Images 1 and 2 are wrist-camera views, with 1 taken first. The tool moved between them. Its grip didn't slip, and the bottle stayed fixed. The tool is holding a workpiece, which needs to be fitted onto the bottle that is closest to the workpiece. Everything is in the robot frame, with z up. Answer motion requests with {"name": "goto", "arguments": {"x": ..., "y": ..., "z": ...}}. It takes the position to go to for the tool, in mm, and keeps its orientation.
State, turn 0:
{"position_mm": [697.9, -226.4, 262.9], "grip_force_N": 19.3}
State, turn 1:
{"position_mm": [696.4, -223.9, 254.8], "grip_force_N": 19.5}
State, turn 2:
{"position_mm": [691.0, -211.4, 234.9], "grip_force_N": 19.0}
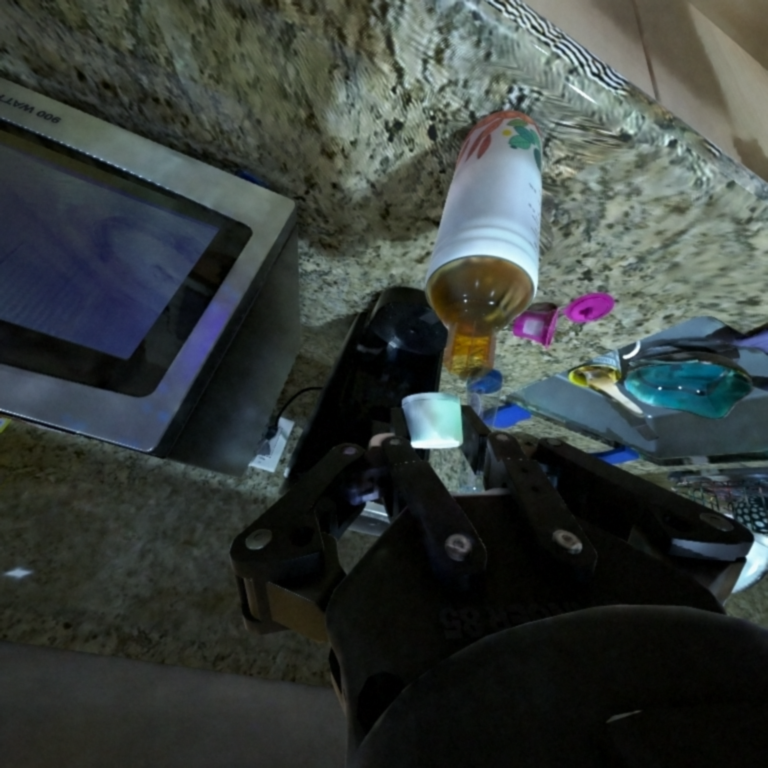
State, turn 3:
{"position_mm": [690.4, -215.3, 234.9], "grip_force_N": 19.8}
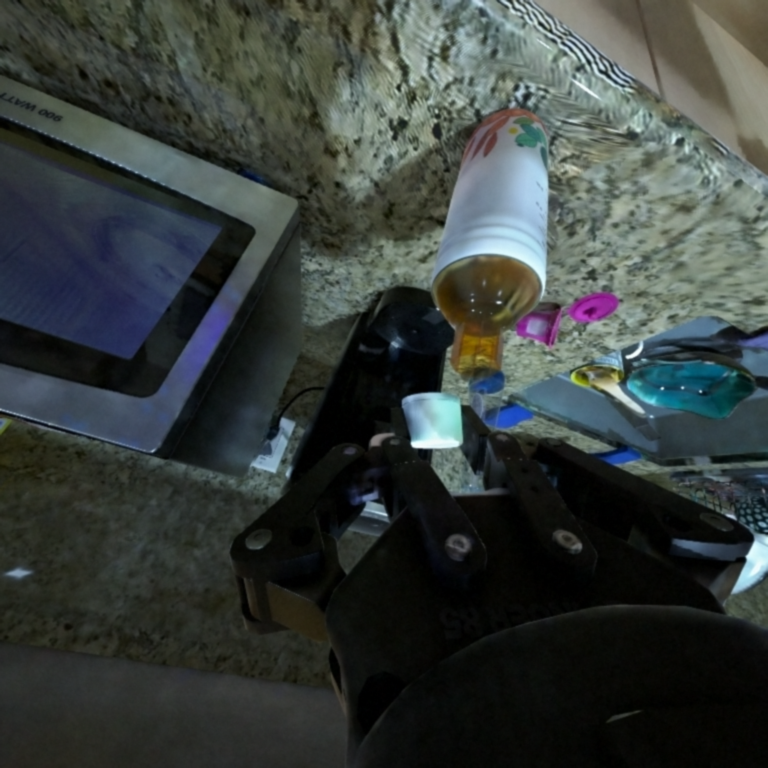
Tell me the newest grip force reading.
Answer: 19.8 N
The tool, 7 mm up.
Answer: {"name": "goto", "arguments": {"x": 690.4, "y": -215.3, "z": 241.9}}
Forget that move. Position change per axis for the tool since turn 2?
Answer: [-0.6, -3.9, 0.0]
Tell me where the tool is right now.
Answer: [690.4, -215.3, 234.9]
